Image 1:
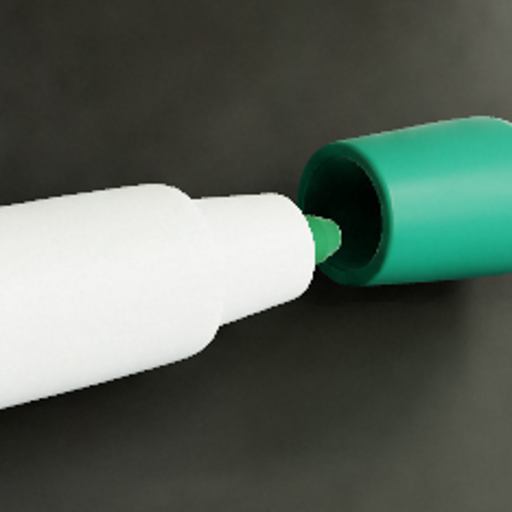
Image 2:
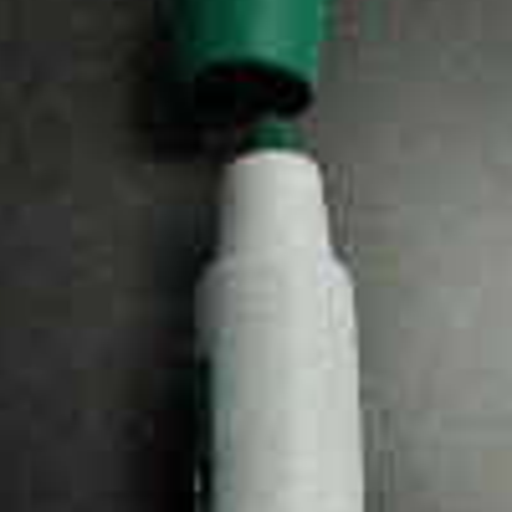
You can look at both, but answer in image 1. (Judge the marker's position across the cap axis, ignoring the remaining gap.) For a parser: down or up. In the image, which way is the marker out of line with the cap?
down
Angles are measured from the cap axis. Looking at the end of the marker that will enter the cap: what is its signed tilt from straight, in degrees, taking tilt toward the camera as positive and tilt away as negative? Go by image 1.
-4°
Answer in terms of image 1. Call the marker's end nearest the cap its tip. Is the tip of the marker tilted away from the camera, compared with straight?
Yes
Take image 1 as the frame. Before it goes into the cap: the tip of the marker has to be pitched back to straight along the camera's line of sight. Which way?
Toward the lens
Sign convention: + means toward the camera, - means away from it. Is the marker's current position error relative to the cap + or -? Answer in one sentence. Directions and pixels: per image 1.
The error is +.
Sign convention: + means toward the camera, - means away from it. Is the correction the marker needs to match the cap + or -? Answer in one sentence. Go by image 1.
The correction is -.
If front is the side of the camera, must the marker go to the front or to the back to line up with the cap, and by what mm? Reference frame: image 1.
To the back, 2.5 mm.
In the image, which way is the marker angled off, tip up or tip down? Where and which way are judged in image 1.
Tip up
